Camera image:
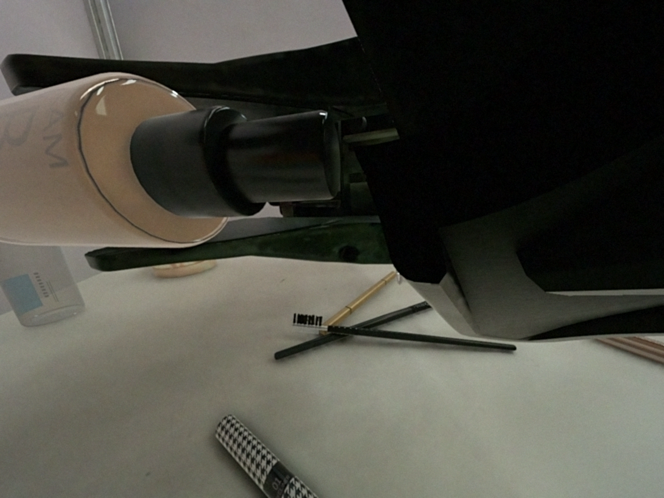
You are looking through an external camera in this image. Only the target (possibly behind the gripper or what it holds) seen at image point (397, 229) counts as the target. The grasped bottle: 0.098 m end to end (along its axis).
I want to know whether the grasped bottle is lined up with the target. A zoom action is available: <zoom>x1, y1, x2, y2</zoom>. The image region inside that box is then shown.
<zoom>100, 0, 500, 400</zoom>
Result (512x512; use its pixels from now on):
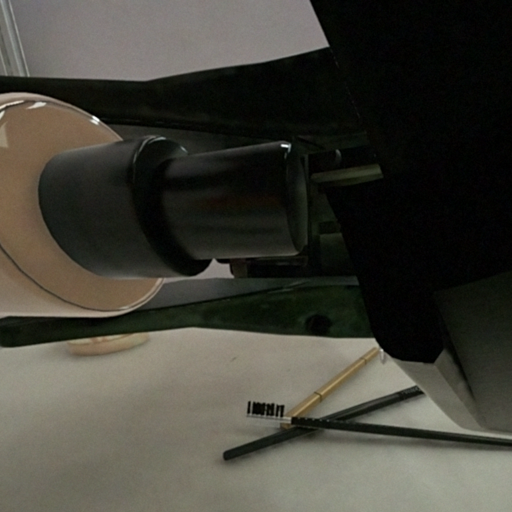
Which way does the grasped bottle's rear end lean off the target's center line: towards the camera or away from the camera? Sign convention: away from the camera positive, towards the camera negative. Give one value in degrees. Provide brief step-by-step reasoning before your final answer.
If it were straight, the grasped bottle would be seen about 103° from end-on
It's seen about 102° from end-on
Its rear end leans 103 - 102 = 1° towards the camera, so its leading end points away from the camera
Answer: -1
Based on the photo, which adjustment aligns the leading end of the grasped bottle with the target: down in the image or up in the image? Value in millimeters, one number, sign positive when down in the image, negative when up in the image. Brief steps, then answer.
Leading end at (299, 201), target at (381, 293)
Gap along the axis ≈ 12.5 mm
Pushed straight in, it lands at (383, 191)
Its miss has a component of 101.4 px up in the image
Scale that way ≈ 6.79 px/mm
Offset = 101.4 / 6.79 = 14.9 mm
Answer: 14.9
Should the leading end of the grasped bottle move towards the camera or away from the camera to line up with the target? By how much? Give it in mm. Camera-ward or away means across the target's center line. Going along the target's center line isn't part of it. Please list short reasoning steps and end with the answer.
Leading end at (299, 201), target at (381, 293)
Gap along the axis ≈ 12.5 mm
Pushed straight in, it lands at (383, 191)
Its miss has a component of 0.1 px towards the camera
Scale that way ≈ 0.43 px/mm
Offset = 0.1 / 0.43 = 0.2 mm
Answer: 0.2 mm away
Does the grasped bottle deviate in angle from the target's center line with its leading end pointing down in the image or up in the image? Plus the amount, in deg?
1° down
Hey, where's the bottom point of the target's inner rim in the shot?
(380, 355)
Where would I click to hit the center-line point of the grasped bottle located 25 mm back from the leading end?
(164, 214)
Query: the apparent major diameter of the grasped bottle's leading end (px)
115
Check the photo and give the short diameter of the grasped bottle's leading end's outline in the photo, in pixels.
21
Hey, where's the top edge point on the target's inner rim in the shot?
(382, 221)
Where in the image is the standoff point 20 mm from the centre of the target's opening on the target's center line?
(265, 296)
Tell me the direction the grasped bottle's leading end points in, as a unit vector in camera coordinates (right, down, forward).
[0.97, 0.01, -0.23]
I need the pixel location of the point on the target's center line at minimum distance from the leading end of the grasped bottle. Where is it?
(305, 295)
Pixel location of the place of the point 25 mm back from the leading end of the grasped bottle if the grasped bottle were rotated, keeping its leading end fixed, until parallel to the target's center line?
(167, 218)
